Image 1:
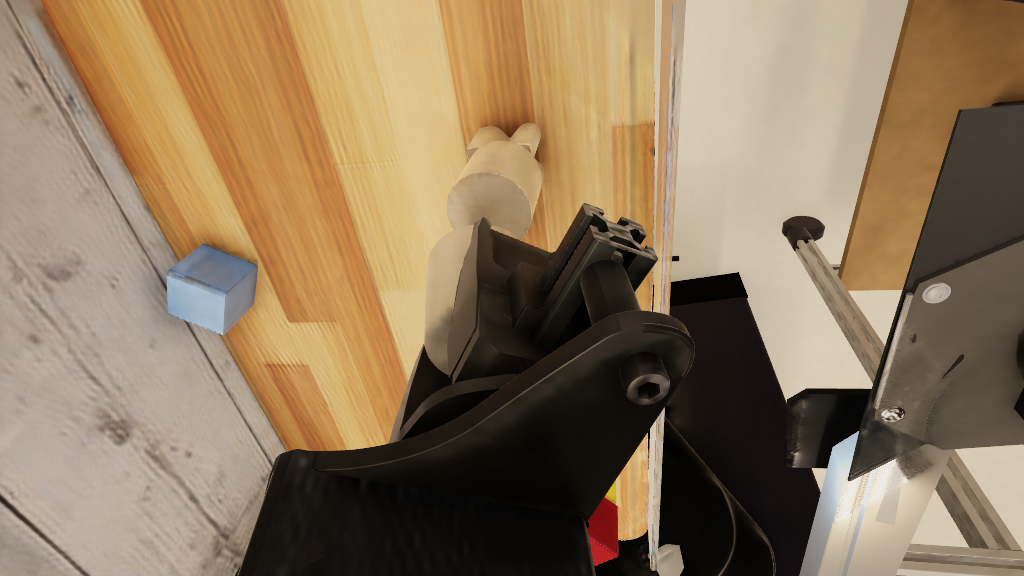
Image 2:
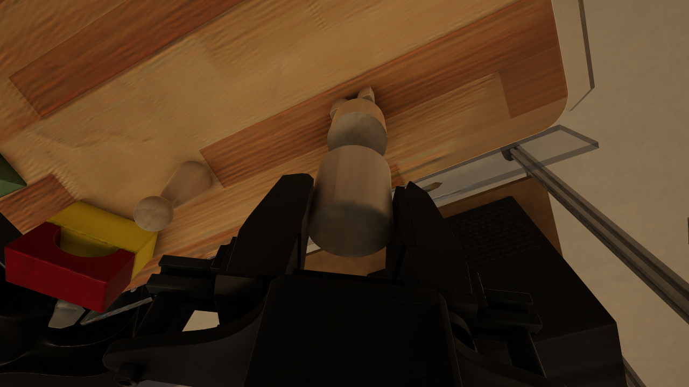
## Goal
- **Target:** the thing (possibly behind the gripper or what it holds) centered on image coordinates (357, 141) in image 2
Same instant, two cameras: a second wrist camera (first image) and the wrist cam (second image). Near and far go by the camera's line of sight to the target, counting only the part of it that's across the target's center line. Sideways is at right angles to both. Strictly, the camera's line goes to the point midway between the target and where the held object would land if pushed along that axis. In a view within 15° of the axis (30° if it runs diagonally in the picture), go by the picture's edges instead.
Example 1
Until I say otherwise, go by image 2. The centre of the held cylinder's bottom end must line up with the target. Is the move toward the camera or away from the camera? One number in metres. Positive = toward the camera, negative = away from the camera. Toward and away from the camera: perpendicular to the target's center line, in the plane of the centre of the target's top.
0.003
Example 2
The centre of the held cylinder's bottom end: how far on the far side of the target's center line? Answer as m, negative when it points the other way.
0.003
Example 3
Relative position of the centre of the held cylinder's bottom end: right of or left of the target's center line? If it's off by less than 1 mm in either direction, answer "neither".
neither
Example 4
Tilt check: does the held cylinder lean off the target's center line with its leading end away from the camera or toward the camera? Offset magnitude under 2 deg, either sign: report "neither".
toward
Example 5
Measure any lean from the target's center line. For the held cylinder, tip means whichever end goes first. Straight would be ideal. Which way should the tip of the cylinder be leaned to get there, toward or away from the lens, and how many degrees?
Away from the lens, 16°
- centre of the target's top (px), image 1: [488, 213]
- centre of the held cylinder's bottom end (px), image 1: [478, 266]
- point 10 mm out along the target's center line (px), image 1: [482, 227]
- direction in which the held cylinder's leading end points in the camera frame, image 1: [-0.11, -0.63, 0.77]
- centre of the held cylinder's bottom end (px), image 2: [353, 173]
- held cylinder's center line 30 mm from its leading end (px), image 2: [349, 231]
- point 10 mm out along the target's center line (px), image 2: [356, 148]
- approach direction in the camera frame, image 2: [0.06, -0.45, 0.89]
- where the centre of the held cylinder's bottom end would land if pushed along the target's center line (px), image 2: [356, 148]
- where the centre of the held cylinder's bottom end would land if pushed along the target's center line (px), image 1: [497, 217]
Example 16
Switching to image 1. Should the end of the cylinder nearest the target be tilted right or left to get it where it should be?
right
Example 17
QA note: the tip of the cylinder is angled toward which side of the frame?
Left
